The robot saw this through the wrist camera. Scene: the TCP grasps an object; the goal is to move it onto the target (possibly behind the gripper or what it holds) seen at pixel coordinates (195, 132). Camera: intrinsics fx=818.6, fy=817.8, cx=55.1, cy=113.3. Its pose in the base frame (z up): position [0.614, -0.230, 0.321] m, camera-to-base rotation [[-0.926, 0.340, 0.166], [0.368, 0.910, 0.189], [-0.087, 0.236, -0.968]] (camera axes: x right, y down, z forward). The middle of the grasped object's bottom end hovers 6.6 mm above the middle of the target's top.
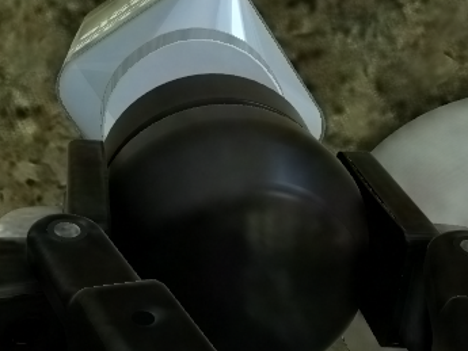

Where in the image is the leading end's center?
[204, 171]
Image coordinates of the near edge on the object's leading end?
[176, 77]
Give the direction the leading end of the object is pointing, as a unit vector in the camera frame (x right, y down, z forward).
[0.02, -0.45, 0.89]
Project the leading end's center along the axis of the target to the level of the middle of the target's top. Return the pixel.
[202, 162]
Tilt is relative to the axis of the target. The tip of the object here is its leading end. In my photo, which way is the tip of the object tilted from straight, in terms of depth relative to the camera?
Toward the camera
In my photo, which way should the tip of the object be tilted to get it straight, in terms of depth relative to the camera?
Away from the camera
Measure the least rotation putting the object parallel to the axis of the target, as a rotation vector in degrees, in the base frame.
[13, -1, 0]
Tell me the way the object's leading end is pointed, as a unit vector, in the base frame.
[-0.02, -0.23, -0.97]
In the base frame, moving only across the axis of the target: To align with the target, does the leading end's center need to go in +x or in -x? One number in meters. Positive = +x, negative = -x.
-0.0009
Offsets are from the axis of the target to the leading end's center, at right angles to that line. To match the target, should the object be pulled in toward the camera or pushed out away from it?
Pulled in
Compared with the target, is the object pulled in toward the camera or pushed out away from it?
Pushed out
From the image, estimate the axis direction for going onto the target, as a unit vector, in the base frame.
[0.00, 0.00, -1.00]
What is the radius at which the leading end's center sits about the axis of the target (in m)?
0.0073 m
